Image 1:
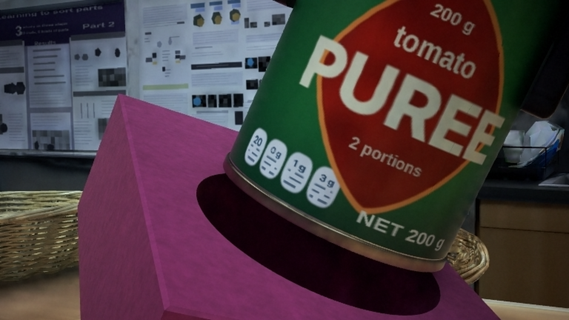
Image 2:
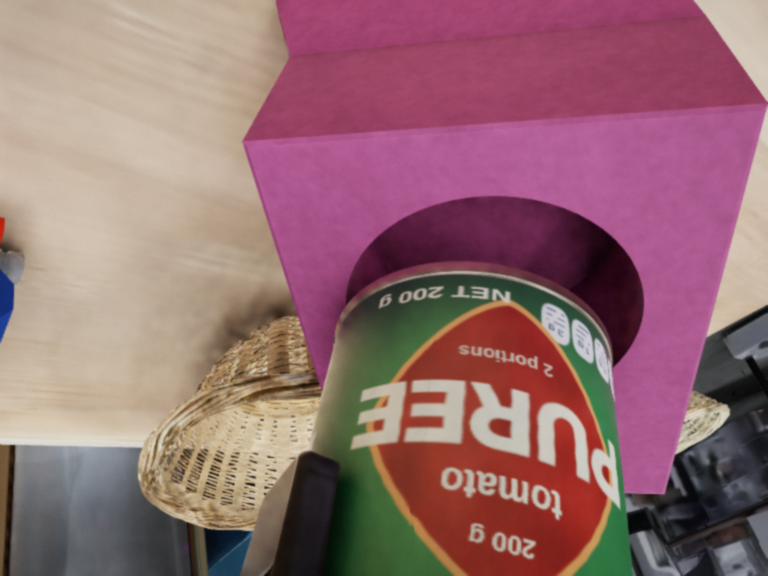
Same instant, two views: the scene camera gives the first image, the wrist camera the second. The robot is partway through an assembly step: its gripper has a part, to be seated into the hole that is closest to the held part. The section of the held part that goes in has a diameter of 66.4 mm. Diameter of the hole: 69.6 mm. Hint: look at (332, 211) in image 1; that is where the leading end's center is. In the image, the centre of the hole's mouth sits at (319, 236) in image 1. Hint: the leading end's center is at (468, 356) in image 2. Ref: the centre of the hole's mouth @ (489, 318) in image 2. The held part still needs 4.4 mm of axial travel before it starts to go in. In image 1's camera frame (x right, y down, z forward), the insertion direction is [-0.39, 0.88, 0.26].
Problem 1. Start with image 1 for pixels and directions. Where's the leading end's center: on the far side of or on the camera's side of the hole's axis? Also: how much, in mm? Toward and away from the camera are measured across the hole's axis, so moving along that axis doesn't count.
10.3 mm to the far side

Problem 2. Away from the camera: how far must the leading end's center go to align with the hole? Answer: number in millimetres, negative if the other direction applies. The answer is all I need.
-10.3

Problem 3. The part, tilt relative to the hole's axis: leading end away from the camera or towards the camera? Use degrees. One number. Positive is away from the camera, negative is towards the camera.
-5
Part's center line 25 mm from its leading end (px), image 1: (370, 130)
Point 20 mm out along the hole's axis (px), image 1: (351, 169)
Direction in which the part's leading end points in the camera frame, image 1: [-0.40, 0.90, 0.17]
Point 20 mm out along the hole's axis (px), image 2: (489, 382)
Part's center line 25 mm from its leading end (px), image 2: (461, 448)
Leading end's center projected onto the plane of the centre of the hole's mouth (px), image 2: (469, 343)
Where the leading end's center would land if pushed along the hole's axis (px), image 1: (326, 225)
